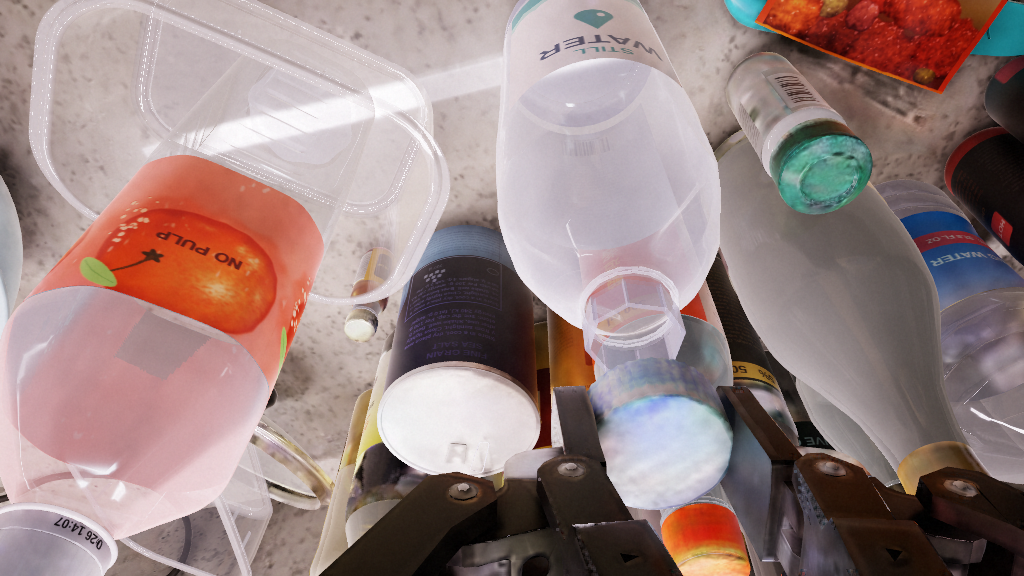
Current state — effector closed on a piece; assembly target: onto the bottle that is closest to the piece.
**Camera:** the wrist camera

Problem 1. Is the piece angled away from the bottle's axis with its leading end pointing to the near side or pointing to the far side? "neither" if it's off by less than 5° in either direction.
far side
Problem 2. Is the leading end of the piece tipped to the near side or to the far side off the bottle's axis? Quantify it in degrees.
10° to the far side
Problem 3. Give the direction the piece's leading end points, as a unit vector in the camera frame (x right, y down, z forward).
[0.00, -0.46, 0.89]
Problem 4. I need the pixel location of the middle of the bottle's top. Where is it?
[634, 341]
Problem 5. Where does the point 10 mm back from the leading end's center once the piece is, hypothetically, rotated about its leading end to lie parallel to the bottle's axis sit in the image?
[655, 449]
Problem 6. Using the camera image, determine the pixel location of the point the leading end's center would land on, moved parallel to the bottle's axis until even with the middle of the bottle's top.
[630, 324]
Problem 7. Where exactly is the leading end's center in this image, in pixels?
[648, 415]
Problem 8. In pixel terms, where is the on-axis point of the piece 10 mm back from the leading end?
[656, 443]
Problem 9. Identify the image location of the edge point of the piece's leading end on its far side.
[659, 469]
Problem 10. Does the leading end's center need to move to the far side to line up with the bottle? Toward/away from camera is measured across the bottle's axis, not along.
yes
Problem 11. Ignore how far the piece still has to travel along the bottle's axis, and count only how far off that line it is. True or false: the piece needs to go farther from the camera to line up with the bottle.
True
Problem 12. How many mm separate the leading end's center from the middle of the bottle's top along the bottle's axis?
33.1 mm
